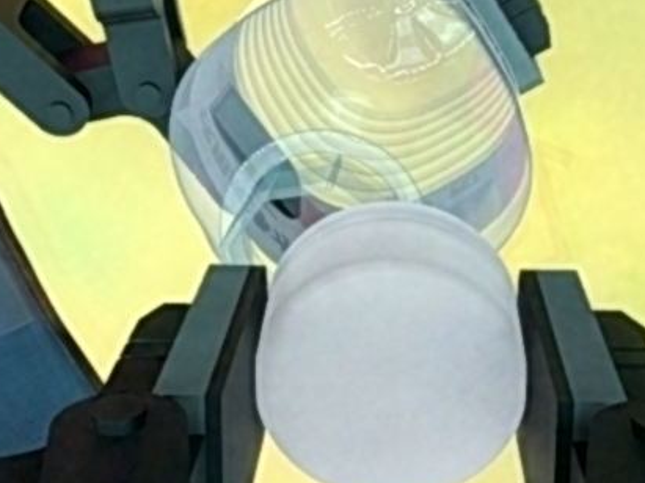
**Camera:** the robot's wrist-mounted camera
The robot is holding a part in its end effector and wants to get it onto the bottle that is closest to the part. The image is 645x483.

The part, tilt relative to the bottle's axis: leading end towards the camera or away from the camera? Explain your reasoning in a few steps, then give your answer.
Leading end at (391, 315)
10 mm back along its center line: (391, 357)
If it were straight, that would be at (385, 349)
The difference has a component of 6.6 px away from the camera
At about 7.73 px/mm, that's 6.6 / 7.73 = 0.9 mm
Its rear end leans asin(0.9 / 10) = 5° that way, so its leading end points towards the camera
So: towards
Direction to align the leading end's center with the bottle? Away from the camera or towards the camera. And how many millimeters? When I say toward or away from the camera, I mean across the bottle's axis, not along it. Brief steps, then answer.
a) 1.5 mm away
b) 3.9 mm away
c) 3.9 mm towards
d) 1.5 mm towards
Leading end at (391, 315), bottle at (310, 270)
Gap along the axis ≈ 16.2 mm
Pushed straight on, it lands at (400, 267)
Its miss has a component of 25.9 px towards the camera
Scale that way ≈ 6.69 px/mm
Offset = 25.9 / 6.69 = 3.9 mm
So: b
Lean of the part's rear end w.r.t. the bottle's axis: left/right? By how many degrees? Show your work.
Leading end at (391, 315)
10 mm back along its center line: (391, 357)
If it were straight, that would be at (385, 349)
The difference has a component of 7.2 px right
At about 8.38 px/mm, that's 7.2 / 8.38 = 0.9 mm
Its rear end leans asin(0.9 / 10) = 5° that way, so its leading end points left
So: right, 5°
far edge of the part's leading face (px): (361, 420)
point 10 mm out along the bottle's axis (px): (300, 298)
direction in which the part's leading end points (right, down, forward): [0.02, -0.31, 0.95]
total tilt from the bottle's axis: 7°
